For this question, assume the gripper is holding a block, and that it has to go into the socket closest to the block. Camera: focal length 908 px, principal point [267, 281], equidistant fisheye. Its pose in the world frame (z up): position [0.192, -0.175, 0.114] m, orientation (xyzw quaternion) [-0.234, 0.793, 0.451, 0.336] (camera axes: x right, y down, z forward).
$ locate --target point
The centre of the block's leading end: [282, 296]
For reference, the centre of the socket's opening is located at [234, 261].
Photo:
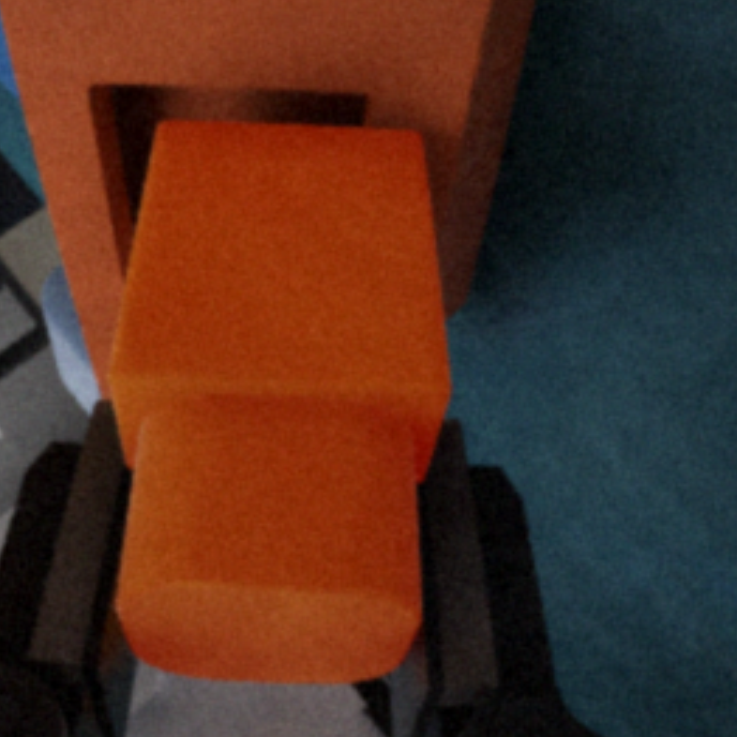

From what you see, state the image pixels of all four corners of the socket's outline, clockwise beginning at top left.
[85, 83], [374, 94], [338, 384], [141, 373]

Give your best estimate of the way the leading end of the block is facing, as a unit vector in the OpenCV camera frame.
[0.04, -0.74, 0.67]

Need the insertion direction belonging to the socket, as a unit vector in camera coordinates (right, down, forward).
[0.06, -0.79, 0.61]

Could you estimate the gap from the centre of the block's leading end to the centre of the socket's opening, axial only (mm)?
4.4

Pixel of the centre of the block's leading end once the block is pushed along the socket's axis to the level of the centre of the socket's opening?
[283, 273]

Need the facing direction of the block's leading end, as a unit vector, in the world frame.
[0.69, 0.22, -0.69]

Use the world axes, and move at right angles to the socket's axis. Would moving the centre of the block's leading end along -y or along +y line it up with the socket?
-y

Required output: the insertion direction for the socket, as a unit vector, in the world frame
[0.69, 0.14, -0.71]

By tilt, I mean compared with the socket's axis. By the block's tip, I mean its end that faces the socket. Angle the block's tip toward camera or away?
toward

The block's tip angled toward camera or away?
away

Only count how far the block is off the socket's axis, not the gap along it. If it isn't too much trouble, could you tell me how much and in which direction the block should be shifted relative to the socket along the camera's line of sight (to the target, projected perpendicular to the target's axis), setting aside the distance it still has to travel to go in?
1.8 mm toward the camera

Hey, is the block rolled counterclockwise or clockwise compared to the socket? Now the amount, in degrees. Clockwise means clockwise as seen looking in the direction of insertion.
1° clockwise

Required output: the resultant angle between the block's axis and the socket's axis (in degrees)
5
